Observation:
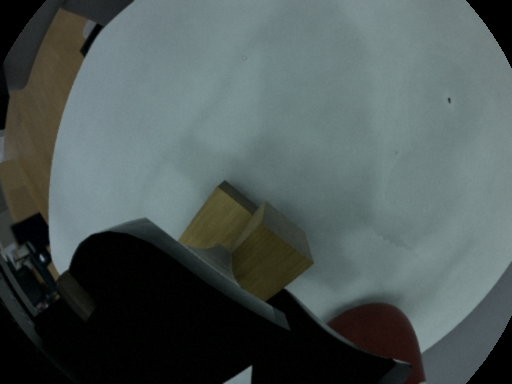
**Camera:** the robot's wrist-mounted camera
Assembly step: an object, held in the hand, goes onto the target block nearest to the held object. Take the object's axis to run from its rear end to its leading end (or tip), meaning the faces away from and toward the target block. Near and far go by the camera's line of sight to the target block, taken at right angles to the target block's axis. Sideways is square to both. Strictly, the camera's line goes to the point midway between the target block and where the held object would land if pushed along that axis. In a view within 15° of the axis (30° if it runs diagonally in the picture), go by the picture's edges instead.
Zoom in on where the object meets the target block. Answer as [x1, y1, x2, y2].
[150, 110, 400, 360]
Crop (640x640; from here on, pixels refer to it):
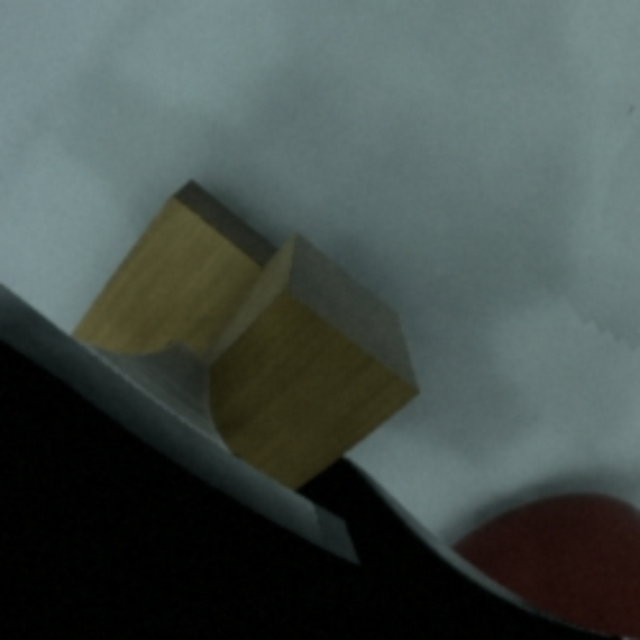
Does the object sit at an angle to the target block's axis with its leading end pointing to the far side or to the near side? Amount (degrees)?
1.3° to the far side
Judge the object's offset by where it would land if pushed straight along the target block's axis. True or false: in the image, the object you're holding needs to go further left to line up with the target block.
True
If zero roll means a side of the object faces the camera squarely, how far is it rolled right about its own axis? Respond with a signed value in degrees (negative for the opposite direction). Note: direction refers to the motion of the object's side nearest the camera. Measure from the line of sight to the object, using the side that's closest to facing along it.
+28.4
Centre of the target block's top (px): (150, 325)
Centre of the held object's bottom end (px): (261, 364)
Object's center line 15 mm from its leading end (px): (252, 405)
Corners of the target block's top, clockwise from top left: (171, 191), (279, 278), (138, 425), (52, 359)
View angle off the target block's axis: 36.5°
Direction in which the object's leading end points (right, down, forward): [0.10, -0.27, 0.96]
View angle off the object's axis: 34.2°
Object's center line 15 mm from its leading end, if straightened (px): (250, 406)
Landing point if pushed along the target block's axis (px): (261, 362)
